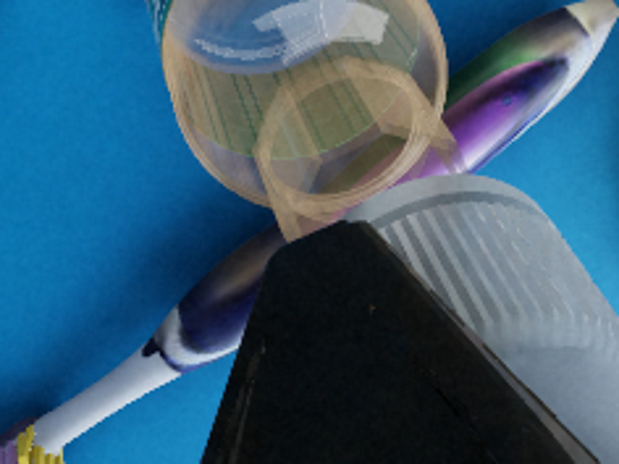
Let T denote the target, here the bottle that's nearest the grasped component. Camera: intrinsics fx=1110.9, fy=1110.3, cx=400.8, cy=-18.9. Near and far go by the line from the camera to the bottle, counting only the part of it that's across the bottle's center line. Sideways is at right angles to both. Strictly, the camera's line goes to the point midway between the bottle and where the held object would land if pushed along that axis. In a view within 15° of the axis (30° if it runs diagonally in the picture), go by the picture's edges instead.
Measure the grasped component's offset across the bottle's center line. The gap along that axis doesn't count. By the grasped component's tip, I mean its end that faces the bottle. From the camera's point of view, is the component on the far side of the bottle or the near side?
The near side
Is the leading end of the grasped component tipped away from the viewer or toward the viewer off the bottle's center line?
toward
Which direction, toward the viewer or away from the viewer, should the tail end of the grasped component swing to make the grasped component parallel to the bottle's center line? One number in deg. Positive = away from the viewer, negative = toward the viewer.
-4
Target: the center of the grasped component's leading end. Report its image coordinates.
(425, 297)
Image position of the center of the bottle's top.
(383, 215)
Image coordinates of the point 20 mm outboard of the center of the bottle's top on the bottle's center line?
(433, 311)
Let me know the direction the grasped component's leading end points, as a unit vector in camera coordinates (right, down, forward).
[-0.31, -0.41, 0.86]
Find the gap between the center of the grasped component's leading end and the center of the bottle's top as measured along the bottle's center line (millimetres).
22.4 mm
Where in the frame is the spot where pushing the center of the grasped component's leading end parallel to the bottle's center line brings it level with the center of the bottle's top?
(369, 190)
